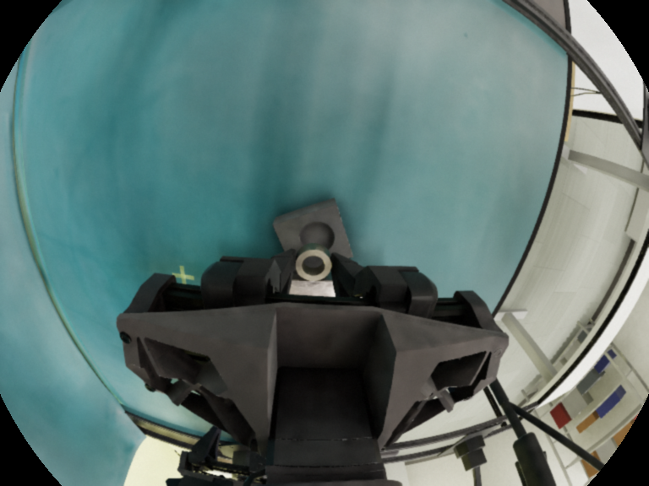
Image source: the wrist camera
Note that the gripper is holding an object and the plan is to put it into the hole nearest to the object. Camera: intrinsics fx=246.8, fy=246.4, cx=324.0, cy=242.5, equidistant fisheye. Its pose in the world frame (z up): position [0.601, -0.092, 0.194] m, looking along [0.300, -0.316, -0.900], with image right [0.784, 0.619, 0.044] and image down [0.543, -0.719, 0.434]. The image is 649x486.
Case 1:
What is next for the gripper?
Move the object 0.0029 m to the right and 0.0058 m toward the viewer. Then guide it straight in.

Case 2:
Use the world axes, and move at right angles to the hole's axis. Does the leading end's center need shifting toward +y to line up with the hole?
Yes

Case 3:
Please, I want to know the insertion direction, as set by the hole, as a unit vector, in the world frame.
[0.00, 0.00, -1.00]

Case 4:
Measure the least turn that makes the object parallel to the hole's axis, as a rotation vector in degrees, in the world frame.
[0, 0, 0]

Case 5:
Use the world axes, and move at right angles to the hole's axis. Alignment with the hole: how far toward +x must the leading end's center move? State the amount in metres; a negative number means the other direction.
-0.0014

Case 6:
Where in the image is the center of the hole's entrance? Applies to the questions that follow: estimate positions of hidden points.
(316, 238)

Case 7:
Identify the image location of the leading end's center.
(313, 258)

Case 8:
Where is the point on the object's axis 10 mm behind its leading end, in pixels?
(313, 265)

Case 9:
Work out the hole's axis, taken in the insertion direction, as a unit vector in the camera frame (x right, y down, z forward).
[-0.04, -0.43, 0.90]

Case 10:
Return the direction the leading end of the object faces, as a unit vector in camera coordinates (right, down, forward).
[-0.04, -0.42, 0.90]

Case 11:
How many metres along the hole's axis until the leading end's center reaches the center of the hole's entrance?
0.0222 m

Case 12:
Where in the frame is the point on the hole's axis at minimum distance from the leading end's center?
(317, 251)

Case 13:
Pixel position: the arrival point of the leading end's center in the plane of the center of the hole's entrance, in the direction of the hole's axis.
(313, 244)
